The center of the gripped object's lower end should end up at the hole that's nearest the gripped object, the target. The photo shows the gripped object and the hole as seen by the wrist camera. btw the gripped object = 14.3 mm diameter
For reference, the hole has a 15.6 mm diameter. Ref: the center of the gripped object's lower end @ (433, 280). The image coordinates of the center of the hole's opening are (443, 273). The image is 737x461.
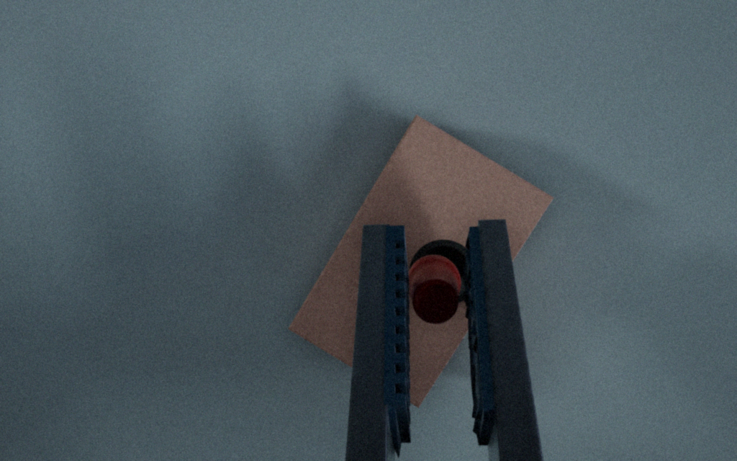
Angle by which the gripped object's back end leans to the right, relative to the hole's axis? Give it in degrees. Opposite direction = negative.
-1
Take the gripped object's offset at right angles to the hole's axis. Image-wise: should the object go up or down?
Up
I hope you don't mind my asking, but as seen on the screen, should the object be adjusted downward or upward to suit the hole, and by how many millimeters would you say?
Upward, 0.6 mm
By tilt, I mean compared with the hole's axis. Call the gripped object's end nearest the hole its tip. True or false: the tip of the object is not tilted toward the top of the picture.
True
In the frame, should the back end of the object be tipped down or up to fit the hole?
down
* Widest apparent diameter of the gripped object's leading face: 53 px
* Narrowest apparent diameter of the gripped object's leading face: 52 px
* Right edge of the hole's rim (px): (471, 273)
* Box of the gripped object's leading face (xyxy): [407, 254, 460, 306]
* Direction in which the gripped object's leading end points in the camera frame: [0.09, -0.07, 0.99]
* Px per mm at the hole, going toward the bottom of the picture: 3.5
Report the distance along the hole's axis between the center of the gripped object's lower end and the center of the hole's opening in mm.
Hard to tell when looking along the axis: roughly 0 to 17 mm. A side view would settle it.
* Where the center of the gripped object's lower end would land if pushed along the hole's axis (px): (432, 275)
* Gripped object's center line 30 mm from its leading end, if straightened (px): (437, 306)
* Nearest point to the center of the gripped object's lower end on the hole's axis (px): (444, 278)
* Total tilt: 3°
